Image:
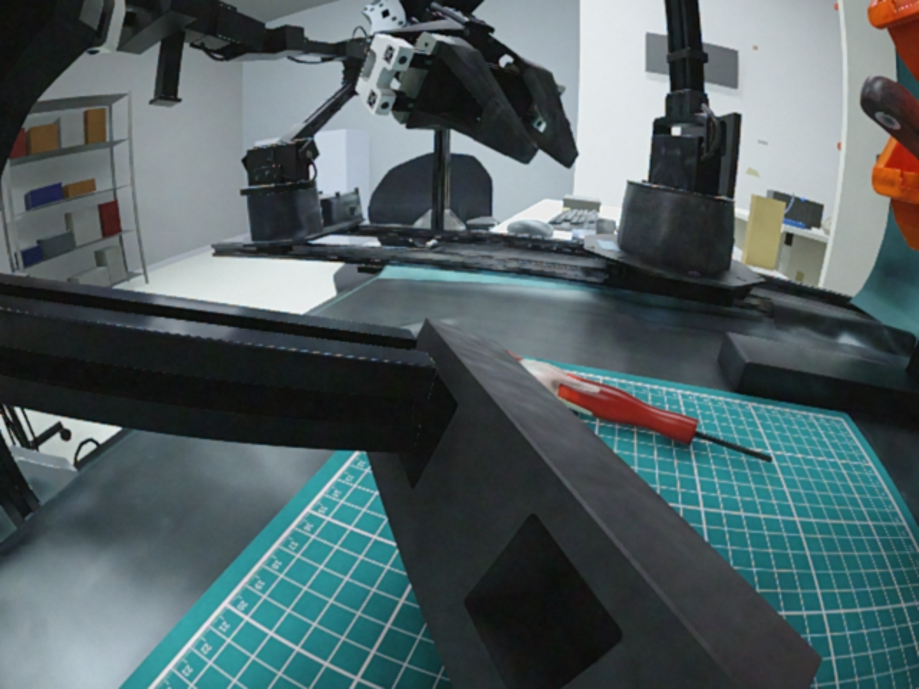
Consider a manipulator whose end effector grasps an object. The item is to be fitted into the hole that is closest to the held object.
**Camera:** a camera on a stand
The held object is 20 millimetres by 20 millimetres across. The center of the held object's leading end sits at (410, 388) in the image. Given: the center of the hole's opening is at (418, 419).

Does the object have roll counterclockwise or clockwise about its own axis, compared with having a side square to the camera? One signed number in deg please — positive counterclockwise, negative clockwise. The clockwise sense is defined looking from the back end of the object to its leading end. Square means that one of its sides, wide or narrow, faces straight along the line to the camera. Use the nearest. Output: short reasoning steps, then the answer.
Across its leading end, its midline runs from (400, 428) to (422, 345)
Square to the camera, that would run from (406, 435) to (414, 341)
So it's rolled about 27° clockwise
=> -27
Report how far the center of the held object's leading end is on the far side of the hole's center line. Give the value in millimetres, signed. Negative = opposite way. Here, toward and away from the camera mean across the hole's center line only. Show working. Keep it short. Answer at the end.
Leading end at (410, 388), hole at (418, 419)
Gap along the axis ≈ 4.6 mm
Pushed straight in, it lands at (428, 393)
Its miss has a component of 4.4 px closer to the camera
Scale that way ≈ 2.11 px/mm
Offset = 4.4 / 2.11 = 2.1 mm
=> -2.1
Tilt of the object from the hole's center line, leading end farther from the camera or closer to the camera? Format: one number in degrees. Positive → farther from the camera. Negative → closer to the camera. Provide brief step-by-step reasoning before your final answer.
If it were straight, the object would be seen about 65° from end-on
It's seen about 70° from end-on
Its back end leans 70 - 65 = 5° farther from the camera, so its leading end points closer to the camera
=> -5
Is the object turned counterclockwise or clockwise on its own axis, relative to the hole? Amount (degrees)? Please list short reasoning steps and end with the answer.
Across its leading end, its midline runs from (400, 428) to (422, 345)
Matched to the hole, that would run from (400, 427) to (422, 345)
So it's rolled about 1° counterclockwise
=> counterclockwise, 1 degree
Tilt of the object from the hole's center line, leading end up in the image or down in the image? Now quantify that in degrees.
up, 9 degrees
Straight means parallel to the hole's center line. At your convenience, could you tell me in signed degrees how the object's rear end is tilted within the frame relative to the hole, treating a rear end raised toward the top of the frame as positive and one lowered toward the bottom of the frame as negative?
-9°
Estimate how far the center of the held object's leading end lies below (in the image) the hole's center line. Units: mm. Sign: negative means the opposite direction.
-6.1
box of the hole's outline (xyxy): [388, 354, 458, 490]
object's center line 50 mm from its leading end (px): (167, 361)
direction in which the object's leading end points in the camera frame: [0.89, 0.12, 0.44]
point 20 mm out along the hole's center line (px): (331, 399)
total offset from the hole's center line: 6.4 mm
